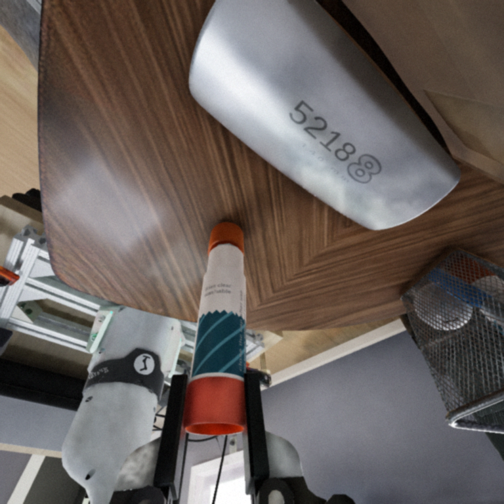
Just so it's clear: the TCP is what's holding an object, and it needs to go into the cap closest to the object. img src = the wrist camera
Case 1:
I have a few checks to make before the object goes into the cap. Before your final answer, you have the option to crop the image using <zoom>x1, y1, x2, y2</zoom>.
<zoom>80, 120, 310, 350</zoom>
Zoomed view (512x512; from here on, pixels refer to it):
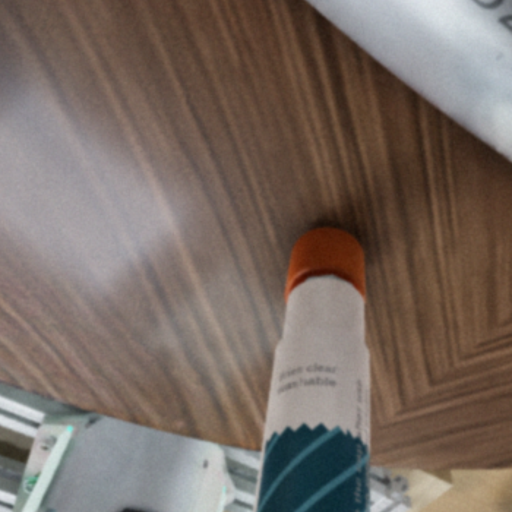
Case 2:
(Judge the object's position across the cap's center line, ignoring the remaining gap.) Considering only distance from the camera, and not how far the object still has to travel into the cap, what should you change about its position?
Move it farther from the camera
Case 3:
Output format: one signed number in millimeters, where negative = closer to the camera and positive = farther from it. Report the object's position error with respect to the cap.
-6.9
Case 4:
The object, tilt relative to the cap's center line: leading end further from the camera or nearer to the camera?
nearer
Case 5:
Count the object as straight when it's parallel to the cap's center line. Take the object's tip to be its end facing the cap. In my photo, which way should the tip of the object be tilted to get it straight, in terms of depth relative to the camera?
Away from the camera
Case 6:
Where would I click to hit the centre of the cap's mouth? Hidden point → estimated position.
(325, 297)
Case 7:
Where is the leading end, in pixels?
(326, 296)
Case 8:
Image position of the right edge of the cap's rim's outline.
(361, 300)
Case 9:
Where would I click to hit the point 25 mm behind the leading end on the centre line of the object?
(322, 361)
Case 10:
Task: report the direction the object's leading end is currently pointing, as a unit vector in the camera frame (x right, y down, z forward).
[-0.02, -0.72, 0.69]
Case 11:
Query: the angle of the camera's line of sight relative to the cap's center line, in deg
39
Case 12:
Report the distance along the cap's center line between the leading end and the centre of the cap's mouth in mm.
7.7 mm
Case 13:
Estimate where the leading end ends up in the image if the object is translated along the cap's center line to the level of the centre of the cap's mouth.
(327, 281)
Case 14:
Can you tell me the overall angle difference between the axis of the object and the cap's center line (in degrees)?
8
